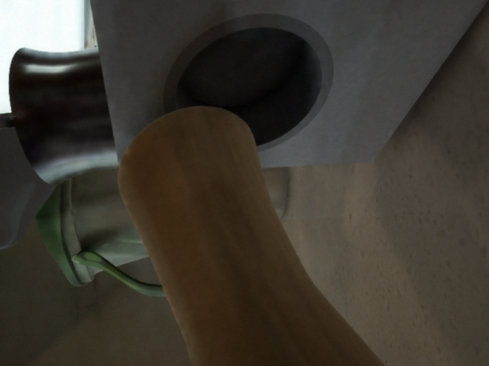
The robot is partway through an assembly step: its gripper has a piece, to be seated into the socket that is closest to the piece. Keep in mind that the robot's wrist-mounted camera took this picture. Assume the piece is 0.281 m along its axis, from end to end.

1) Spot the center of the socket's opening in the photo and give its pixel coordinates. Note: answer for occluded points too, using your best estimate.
(249, 98)
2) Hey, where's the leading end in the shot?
(184, 155)
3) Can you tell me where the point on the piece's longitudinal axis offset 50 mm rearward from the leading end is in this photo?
(252, 315)
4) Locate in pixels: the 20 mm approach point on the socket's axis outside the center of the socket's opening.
(263, 153)
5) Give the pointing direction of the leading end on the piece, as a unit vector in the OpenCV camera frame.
[-0.40, -0.72, 0.56]
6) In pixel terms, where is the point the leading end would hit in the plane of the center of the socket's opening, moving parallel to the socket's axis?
(182, 141)
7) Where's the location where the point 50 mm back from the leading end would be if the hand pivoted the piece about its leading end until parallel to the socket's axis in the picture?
(202, 332)
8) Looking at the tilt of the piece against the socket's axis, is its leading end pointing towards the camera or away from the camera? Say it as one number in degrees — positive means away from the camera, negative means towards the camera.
0.1
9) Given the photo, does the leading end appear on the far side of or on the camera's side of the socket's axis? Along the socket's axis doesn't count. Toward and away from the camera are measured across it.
Far side
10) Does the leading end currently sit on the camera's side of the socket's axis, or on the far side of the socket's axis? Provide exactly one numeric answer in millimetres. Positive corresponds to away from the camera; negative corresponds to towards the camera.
13.7
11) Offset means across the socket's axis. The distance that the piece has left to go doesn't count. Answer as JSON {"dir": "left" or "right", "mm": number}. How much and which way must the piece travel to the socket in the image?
{"dir": "right", "mm": 21.8}
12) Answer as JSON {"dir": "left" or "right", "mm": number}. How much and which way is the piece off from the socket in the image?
{"dir": "left", "mm": 21.8}
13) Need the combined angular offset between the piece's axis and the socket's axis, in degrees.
13.7°
